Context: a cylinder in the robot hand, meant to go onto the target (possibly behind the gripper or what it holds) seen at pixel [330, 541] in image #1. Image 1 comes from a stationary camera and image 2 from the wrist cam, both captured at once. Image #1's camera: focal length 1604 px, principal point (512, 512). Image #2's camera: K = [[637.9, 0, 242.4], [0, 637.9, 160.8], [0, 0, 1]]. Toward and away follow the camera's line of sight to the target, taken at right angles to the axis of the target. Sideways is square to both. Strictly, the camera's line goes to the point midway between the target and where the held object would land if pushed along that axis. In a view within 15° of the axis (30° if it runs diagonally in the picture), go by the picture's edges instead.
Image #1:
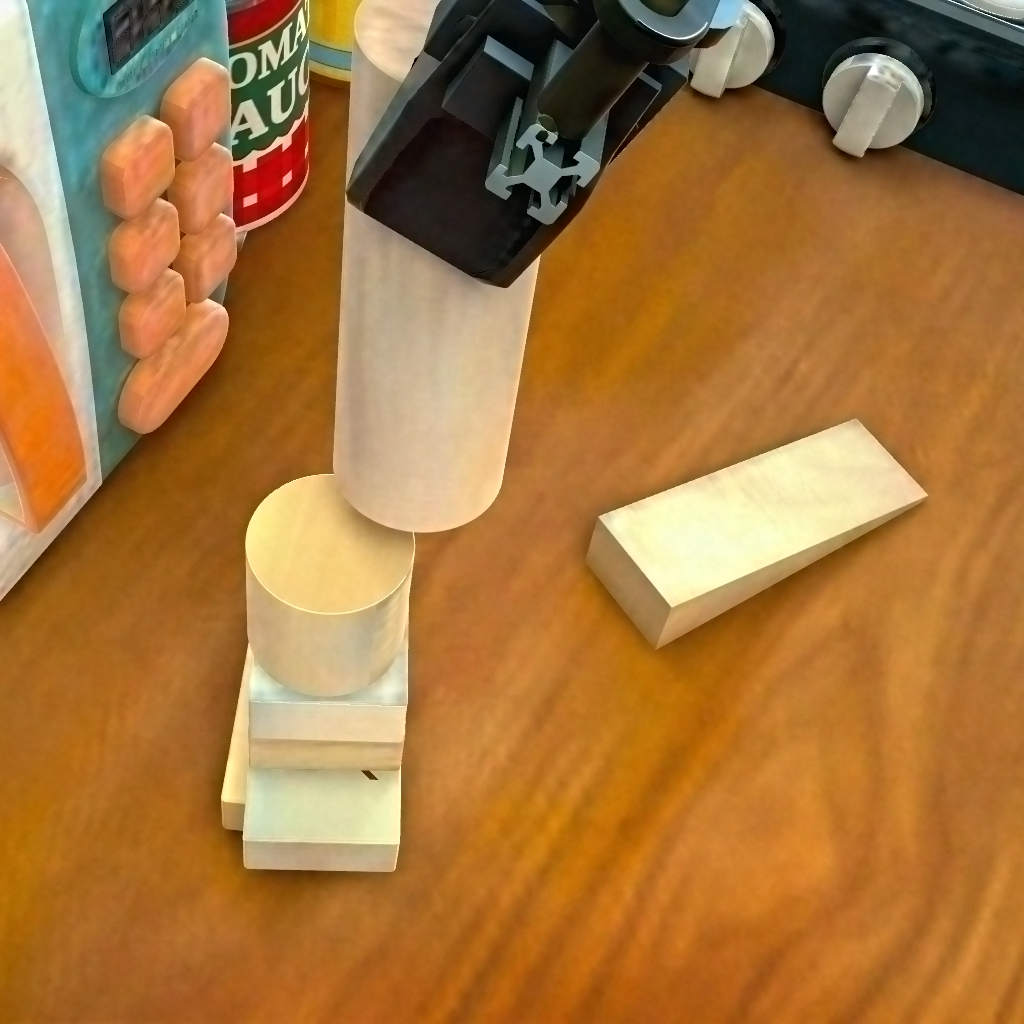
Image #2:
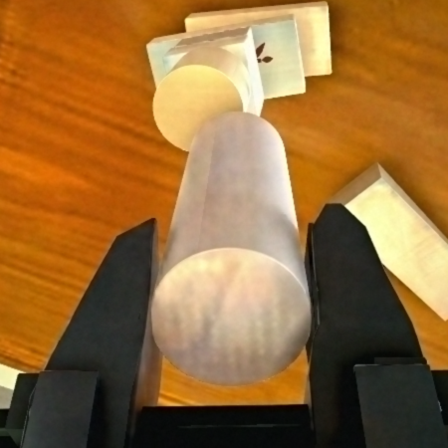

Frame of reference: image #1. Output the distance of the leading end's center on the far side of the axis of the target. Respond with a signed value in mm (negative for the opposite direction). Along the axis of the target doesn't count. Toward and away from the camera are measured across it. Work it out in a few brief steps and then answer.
Image #1: leading end at (418, 468), target at (330, 541)
Image #2: leading end at (237, 156), target at (198, 110)
Let g be the gap along the axis, d the offset away from image #1's camera, and s the offset to the right in image #1
s ≈ 14.0 mm
In image #1 it looks 13.6 mm out along the axis: 0.56 g + 0.83 d - 0.04 s = 13.6
In image #2 it looks 6.9 mm out along the axis: 0.33 g - 0.56 d + 0.76 s = 6.9
Solving: g = 8.2 mm, d = 11.5 mm
Answer: 11.5
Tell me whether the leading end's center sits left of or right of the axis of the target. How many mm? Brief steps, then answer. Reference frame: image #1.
Leading end at (418, 468), target at (330, 541)
Gap along the axis ≈ 8.1 mm
Pushed straight on, it lands at (414, 495)
Its miss has a component of 79.4 px right
Scale that way ≈ 5.67 px/mm
Offset = 79.4 / 5.67 = 14.0 mm
Answer: Right, 14.0 mm
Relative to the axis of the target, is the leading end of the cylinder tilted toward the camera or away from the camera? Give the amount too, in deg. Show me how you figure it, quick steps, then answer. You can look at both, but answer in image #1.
Leading end at (418, 468)
30 mm back along its center line: (431, 345)
If it were straight, that would be at (432, 357)
The difference has a component of 12.1 px away from the camera
At about 4.72 px/mm, that's 12.1 / 4.72 = 2.6 mm
Its back end leans asin(2.6 / 30) = 5° that way, so its leading end points toward the camera
Answer: Toward, 5°
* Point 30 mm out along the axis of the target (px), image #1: (336, 436)
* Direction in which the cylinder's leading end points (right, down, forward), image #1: [-0.12, 0.64, 0.76]
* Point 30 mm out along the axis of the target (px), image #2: (181, 141)
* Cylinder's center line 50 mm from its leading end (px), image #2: (234, 227)
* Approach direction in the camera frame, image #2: [0.09, -0.36, 0.93]
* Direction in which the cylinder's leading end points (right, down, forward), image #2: [0.01, -0.35, 0.94]
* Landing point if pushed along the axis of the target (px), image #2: (239, 147)
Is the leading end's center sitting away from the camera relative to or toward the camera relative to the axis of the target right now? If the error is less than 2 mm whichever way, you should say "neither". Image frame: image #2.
Away
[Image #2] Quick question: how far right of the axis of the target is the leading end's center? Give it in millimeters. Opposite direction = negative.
16.9
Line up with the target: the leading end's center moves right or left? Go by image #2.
Left
